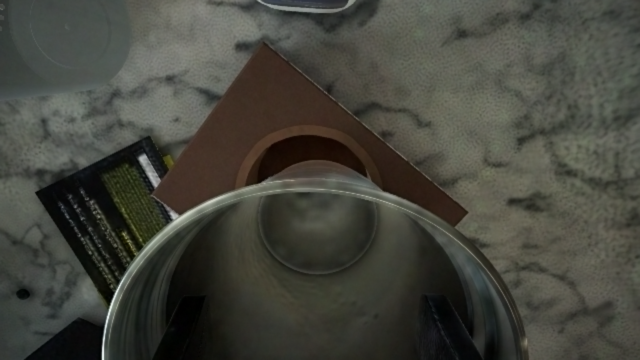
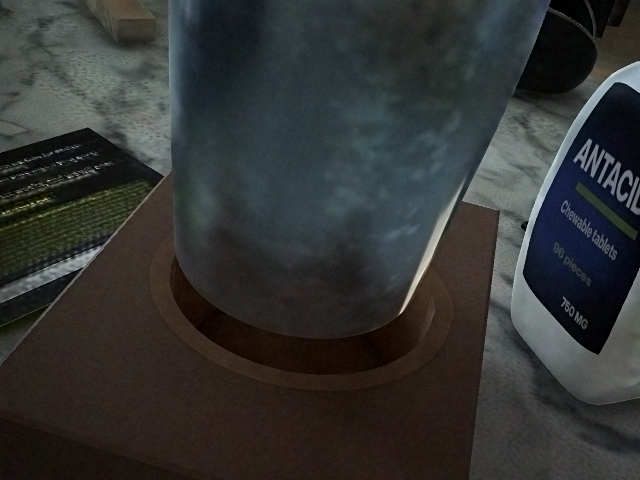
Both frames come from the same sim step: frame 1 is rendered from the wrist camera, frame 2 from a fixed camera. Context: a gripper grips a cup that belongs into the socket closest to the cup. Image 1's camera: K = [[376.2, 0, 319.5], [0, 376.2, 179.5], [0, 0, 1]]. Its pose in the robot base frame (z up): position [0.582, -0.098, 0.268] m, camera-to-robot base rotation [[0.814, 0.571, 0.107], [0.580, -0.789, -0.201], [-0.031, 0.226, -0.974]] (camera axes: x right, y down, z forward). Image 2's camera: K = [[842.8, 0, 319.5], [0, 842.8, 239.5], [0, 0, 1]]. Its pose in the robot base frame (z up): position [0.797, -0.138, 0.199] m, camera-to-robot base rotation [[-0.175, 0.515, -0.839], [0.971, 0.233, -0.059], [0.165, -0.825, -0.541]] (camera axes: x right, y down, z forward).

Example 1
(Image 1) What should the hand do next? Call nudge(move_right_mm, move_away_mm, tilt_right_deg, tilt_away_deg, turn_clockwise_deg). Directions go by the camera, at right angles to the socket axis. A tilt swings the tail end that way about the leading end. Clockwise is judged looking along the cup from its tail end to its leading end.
nudge(-7.1, -5.5, -2, 0, 0)
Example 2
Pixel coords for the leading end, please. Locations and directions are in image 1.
(318, 216)
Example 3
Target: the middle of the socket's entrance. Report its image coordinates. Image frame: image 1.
(308, 199)
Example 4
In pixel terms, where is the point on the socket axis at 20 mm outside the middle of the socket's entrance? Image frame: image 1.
(306, 209)
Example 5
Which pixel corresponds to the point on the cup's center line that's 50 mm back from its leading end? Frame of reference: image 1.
(318, 255)
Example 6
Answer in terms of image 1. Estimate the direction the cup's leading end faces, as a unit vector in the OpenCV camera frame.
[0.00, -0.22, 0.97]
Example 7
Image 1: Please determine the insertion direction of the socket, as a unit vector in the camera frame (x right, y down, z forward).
[0.03, -0.23, 0.97]
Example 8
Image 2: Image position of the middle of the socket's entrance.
(304, 282)
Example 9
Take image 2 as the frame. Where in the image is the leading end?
(299, 262)
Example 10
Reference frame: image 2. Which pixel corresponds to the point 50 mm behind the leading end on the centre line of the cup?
(334, 89)
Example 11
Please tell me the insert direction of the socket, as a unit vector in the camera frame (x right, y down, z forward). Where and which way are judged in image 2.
[-0.16, 0.82, 0.54]
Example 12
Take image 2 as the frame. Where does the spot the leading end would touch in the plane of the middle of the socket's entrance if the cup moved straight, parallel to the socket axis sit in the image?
(292, 298)
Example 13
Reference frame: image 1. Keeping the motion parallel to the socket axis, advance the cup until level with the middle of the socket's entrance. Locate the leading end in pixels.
(319, 210)
